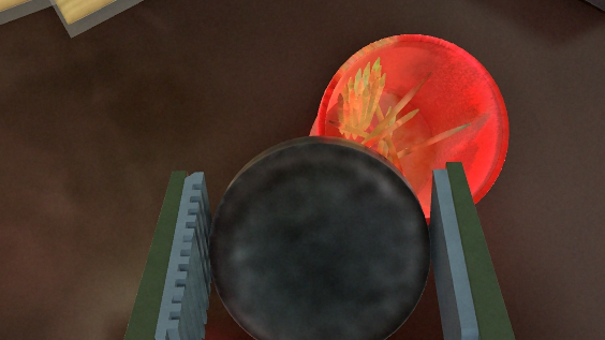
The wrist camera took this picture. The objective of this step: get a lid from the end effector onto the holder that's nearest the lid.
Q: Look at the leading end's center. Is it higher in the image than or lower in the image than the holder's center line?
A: Lower
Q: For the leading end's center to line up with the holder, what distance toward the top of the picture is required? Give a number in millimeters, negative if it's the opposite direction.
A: +29.0
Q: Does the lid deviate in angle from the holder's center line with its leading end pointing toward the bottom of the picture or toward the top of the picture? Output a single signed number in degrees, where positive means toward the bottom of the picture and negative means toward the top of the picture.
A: -14
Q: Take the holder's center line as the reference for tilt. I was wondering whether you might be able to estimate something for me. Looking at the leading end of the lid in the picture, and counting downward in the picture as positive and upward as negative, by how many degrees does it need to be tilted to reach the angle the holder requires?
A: +14°
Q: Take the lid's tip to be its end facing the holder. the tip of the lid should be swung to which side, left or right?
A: left
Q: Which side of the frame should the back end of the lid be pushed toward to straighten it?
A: Right
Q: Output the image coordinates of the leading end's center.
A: (319, 241)
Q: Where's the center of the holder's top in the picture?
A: (414, 128)
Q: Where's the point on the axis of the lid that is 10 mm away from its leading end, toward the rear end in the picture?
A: (319, 252)
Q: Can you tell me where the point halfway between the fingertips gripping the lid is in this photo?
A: (317, 207)
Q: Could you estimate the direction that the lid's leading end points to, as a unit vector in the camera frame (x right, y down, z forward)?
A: [0.05, -0.14, 0.99]
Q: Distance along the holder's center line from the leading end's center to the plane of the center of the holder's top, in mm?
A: Can't tell exactly when looking along the axis: roughly 0 to 21 mm. A look from the side would settle it.
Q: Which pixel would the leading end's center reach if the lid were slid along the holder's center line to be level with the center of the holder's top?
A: (316, 240)
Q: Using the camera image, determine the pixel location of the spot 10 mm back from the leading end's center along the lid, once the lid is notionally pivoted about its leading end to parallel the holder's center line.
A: (323, 242)
